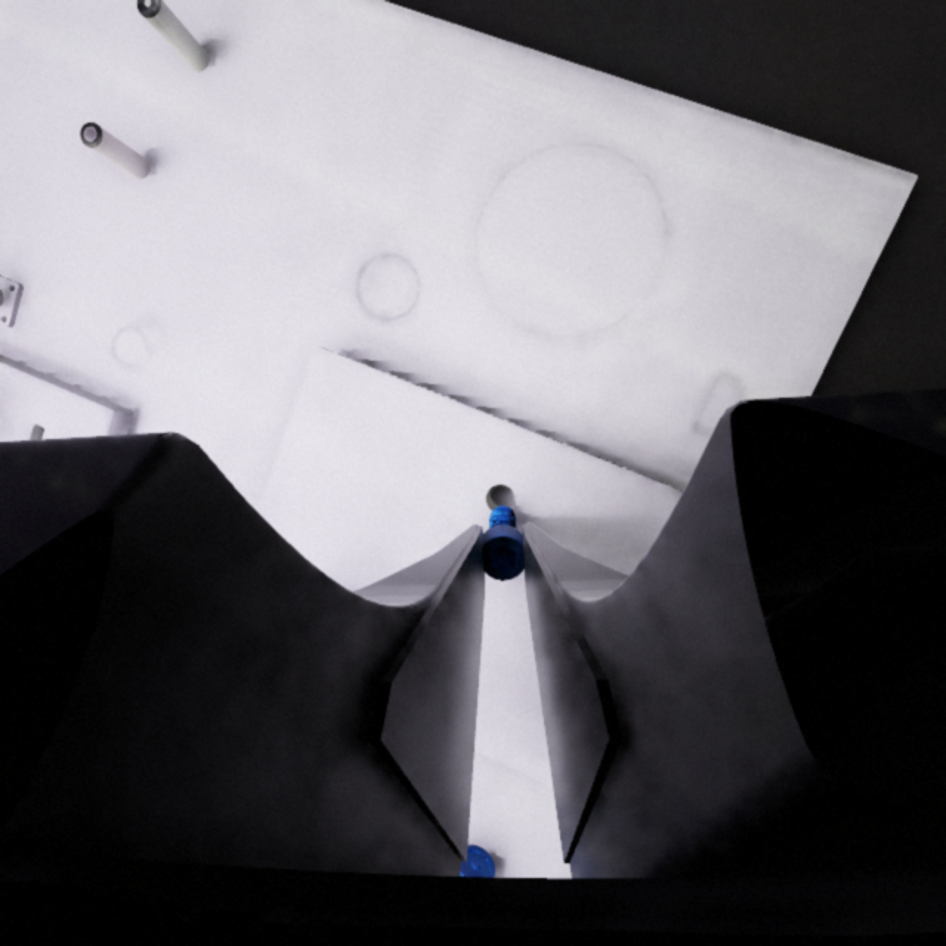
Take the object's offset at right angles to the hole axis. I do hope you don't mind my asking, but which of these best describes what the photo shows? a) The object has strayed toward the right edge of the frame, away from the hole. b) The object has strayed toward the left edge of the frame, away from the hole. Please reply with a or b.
a

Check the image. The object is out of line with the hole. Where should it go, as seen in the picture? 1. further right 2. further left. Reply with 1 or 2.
2

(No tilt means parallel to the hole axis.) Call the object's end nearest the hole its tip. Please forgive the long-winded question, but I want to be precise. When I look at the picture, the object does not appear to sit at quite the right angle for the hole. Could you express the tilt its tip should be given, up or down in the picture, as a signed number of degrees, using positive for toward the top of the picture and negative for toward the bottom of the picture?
-12°

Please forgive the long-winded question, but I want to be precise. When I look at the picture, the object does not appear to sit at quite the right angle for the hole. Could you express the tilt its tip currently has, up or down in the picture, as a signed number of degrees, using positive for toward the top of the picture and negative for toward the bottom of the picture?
+12°

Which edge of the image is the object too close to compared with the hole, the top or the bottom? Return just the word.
bottom

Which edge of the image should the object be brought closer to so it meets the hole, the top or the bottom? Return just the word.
top

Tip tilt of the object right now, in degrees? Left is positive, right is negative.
+3°

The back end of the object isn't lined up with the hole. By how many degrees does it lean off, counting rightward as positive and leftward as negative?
+3°
